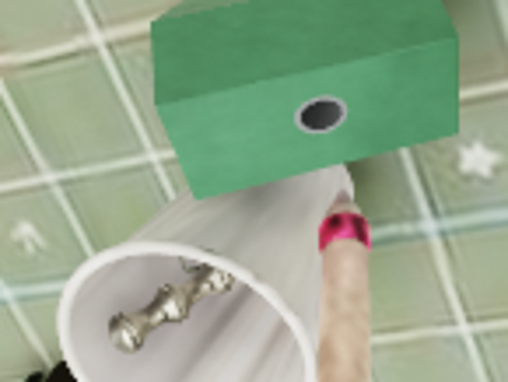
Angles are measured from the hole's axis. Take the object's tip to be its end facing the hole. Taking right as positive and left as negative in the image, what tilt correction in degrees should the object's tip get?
-11.9°
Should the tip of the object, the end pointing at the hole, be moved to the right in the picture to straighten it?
No
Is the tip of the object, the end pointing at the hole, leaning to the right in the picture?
Yes
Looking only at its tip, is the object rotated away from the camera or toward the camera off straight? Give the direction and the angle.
Away from the camera, 3.2°
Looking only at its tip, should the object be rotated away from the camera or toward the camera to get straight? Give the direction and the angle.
Toward the camera, 3.2°
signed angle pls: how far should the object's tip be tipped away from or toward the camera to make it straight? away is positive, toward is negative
-3.2°
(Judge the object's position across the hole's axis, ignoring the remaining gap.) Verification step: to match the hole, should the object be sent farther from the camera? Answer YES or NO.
NO
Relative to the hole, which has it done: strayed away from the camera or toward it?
away
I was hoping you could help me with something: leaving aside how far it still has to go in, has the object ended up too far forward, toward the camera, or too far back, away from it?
back
